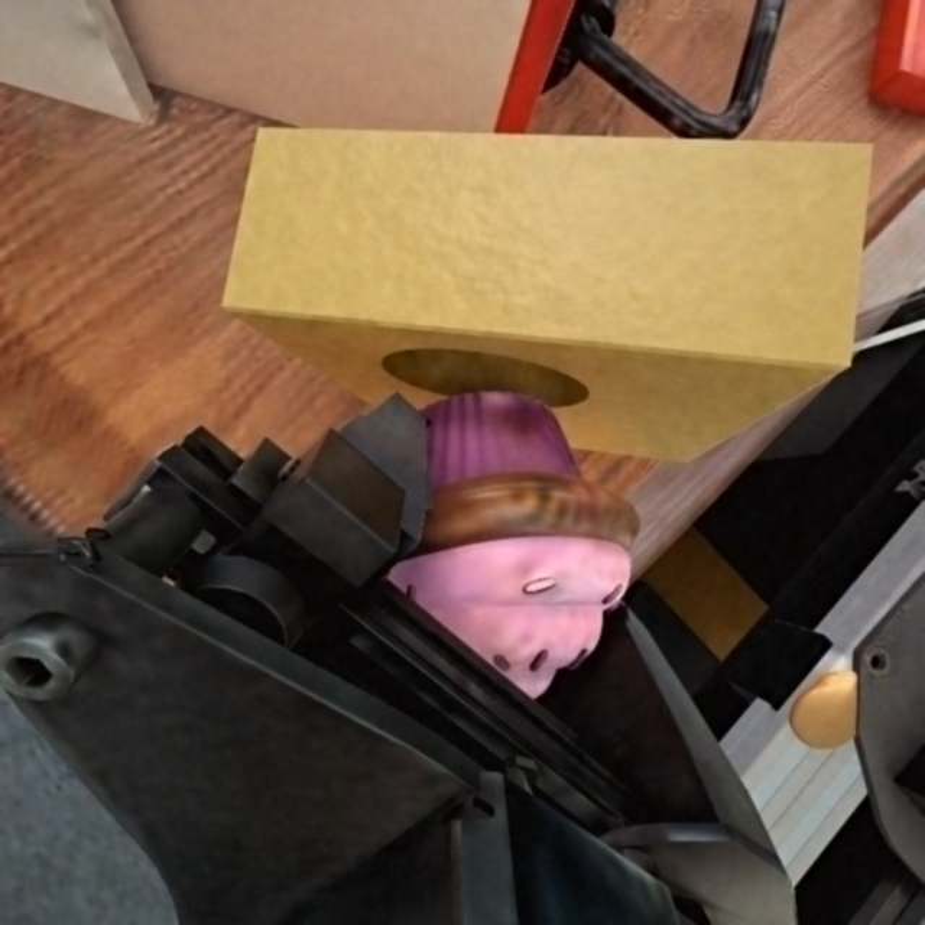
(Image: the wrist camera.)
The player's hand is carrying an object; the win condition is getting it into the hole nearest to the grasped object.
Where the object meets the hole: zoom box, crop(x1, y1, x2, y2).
crop(250, 330, 720, 800)
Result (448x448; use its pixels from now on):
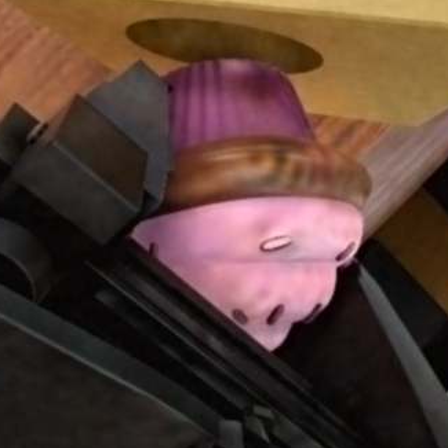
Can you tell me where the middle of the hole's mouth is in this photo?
(223, 50)
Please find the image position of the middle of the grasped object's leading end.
(218, 90)
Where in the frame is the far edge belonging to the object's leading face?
(217, 118)
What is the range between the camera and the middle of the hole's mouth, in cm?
11.1 cm
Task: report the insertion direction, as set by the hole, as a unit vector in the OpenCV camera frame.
[0.16, -0.98, 0.09]
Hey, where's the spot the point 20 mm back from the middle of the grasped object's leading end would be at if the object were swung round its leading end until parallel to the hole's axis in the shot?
(203, 184)
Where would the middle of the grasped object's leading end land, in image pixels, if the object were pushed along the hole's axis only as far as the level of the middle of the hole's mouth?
(223, 57)
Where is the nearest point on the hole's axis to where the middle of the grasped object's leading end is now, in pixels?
(217, 85)
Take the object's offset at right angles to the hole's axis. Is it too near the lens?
No
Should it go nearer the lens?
Yes
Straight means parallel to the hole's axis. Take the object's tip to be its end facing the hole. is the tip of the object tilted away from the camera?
yes
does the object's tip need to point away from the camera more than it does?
no
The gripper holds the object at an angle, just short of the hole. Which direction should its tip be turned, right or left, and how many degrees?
Right, 13 degrees
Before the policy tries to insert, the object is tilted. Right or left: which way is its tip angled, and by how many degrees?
Left, 13 degrees
